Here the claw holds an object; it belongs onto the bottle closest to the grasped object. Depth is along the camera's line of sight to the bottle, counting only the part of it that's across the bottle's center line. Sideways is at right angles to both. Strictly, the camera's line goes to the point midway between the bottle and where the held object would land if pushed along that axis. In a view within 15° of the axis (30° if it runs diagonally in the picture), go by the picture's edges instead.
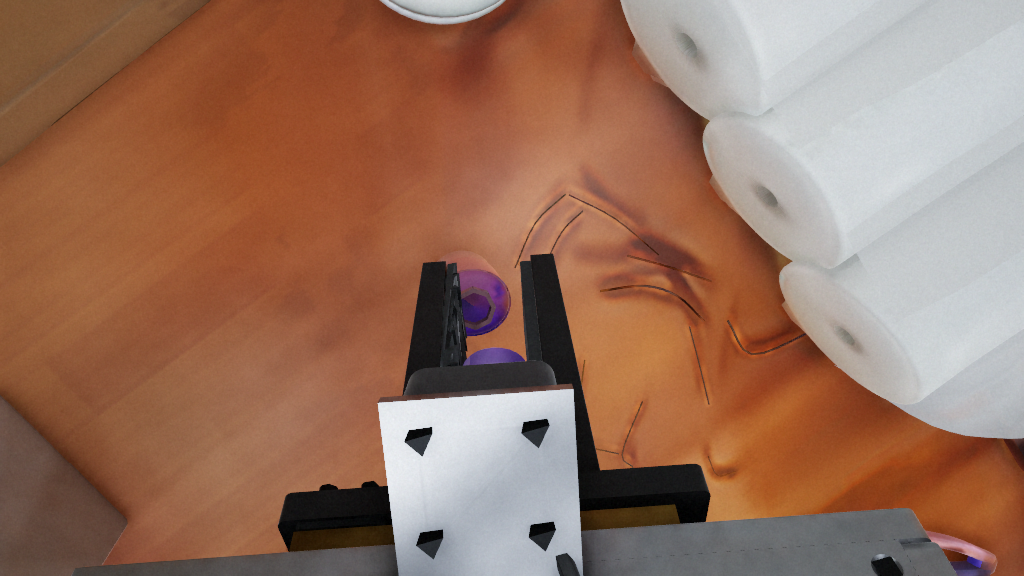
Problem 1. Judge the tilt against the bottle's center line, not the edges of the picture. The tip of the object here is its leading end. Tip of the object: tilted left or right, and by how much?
Right by 13°

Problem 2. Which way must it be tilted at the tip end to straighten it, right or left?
left

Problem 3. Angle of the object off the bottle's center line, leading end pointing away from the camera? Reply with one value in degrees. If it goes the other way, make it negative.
-22

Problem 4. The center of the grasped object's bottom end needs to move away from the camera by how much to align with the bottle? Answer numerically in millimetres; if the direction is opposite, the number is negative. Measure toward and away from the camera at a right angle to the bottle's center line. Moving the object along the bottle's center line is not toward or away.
-8.1

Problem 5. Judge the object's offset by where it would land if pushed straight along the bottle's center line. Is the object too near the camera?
No

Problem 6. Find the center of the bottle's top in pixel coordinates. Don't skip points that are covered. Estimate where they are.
(474, 309)

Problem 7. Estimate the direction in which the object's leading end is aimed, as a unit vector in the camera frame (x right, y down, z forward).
[-0.04, -0.59, 0.80]

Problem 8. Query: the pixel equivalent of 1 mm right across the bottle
3.1

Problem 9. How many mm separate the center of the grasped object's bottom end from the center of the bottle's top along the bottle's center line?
Hard to tell when looking along the axis: about 26 to 49 mm. A look from the side would help.

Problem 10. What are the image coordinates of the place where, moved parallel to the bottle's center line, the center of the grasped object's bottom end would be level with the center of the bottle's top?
(481, 332)
